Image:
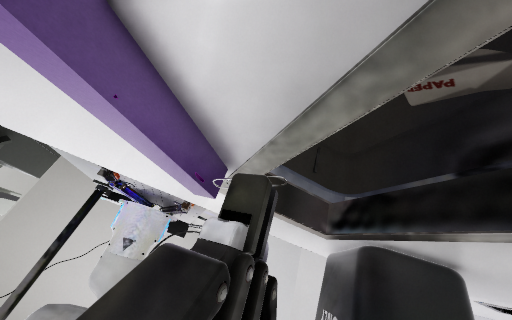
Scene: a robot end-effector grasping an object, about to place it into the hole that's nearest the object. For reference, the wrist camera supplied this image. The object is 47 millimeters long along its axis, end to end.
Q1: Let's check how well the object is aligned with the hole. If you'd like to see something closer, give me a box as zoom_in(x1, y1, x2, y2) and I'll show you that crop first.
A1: zoom_in(150, 130, 250, 230)
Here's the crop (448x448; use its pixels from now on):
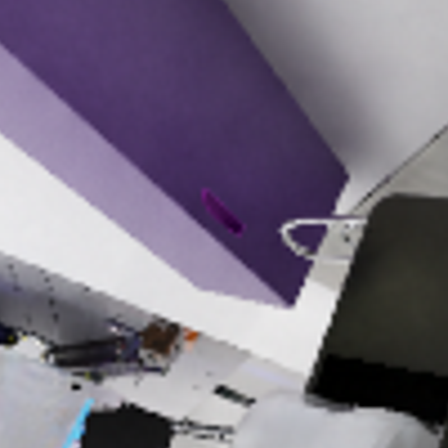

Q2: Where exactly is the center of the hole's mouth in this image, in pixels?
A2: (222, 214)

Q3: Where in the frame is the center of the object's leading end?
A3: (284, 240)

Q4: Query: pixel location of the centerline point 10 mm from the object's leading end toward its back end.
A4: (347, 239)

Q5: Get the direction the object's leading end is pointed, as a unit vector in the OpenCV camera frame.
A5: [-0.93, 0.06, 0.35]

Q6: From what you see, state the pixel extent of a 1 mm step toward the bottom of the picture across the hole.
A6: 6.9

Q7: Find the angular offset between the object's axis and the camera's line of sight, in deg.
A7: 56.5°

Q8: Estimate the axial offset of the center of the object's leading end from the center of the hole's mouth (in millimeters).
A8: 11.2 mm

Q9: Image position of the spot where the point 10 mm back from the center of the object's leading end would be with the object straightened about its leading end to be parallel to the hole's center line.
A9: (346, 252)

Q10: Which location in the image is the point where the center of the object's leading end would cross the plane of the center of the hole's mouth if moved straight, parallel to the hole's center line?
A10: (220, 228)

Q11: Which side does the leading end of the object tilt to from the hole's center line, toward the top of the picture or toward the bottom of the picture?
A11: down

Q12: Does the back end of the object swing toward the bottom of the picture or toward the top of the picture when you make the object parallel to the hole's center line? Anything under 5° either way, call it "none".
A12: down
